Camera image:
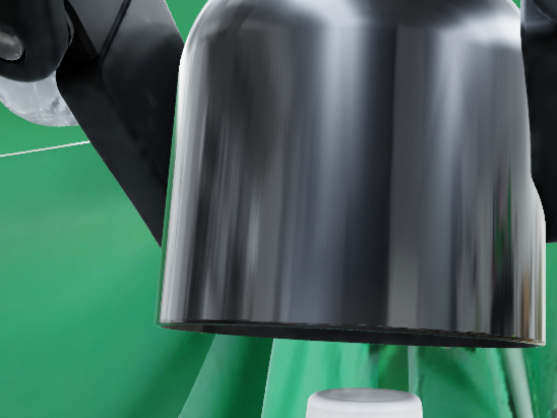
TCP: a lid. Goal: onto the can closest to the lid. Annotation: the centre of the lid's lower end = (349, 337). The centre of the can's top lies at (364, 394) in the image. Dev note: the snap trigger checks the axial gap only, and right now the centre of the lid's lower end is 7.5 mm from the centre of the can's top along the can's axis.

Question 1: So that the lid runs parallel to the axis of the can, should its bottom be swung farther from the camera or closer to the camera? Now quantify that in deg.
6° farther
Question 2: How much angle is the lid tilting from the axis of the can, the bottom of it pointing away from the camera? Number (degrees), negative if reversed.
-6
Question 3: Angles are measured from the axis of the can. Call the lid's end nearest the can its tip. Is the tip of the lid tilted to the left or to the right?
The tip is tilted to the left.
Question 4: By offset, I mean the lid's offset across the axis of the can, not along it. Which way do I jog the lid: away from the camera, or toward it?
toward
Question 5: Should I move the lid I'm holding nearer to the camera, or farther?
I should move it nearer.
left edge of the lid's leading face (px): (158, 328)
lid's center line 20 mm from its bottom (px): (356, 197)
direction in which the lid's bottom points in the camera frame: [-0.05, 0.99, -0.13]
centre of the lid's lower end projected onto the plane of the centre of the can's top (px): (348, 391)
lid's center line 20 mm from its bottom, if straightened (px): (352, 194)
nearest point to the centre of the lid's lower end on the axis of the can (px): (365, 339)
